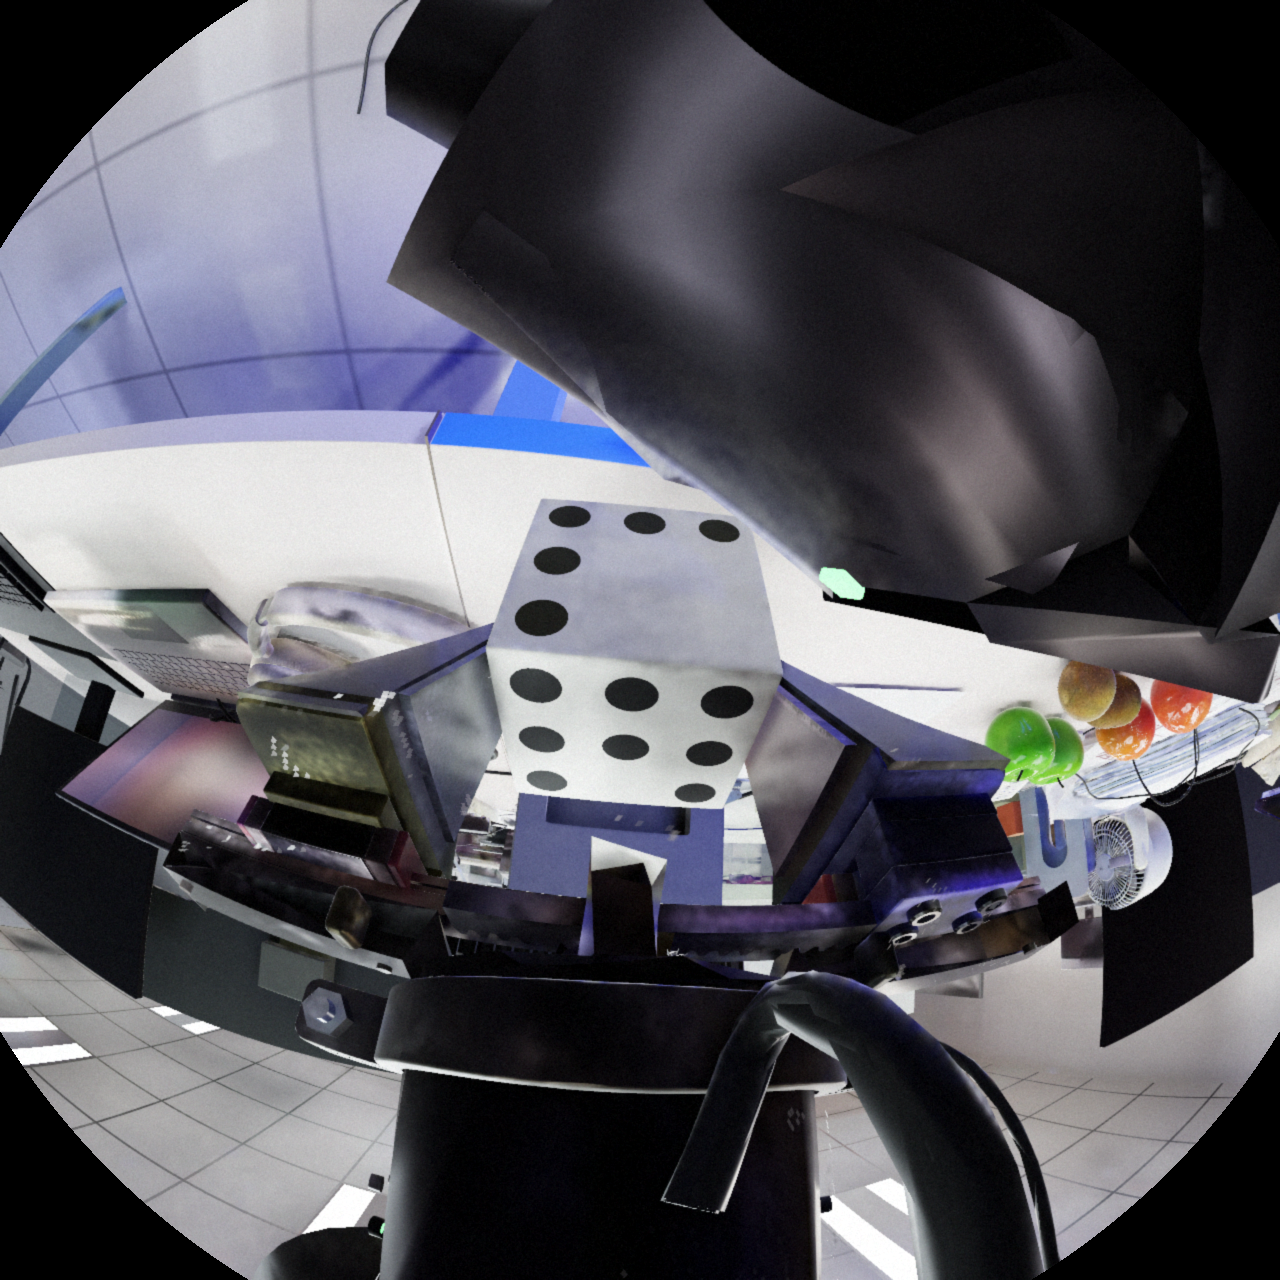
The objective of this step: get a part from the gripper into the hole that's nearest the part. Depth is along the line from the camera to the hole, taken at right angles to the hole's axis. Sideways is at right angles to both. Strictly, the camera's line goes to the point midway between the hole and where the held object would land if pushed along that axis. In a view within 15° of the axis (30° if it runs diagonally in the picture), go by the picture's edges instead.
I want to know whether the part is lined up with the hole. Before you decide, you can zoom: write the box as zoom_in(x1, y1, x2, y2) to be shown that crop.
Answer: zoom_in(380, 440, 840, 900)
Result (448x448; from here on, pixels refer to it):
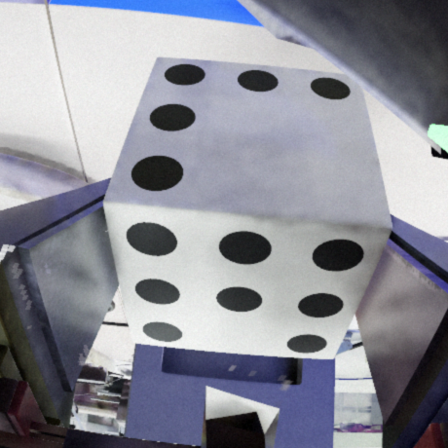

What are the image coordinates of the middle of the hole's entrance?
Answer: (236, 312)

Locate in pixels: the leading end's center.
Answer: (239, 273)

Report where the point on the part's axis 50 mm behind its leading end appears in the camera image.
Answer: (252, 150)

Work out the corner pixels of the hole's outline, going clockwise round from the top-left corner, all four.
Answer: (176, 241), (305, 256), (301, 385), (159, 372)

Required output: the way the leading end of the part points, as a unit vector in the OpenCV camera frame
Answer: [-0.08, 0.71, 0.70]

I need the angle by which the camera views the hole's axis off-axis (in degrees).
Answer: 17°

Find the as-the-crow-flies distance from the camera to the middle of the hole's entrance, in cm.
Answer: 23.4 cm

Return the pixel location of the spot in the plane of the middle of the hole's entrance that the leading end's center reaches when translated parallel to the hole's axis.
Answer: (218, 328)

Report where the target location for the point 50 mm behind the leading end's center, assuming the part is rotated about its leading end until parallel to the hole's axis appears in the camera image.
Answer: (266, 198)

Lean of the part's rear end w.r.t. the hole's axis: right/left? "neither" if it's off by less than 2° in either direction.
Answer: left

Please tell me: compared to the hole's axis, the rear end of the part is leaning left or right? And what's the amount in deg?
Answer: left, 9°

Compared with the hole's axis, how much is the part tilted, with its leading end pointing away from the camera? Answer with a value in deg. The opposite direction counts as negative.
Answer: -14

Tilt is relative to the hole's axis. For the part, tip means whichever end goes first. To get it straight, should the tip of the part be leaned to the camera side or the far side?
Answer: Lean it 14° to the far side.

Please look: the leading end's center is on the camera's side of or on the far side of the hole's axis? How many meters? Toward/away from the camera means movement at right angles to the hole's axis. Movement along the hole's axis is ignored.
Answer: camera's side, 0.0108 m

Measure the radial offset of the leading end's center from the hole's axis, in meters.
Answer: 0.0119 m
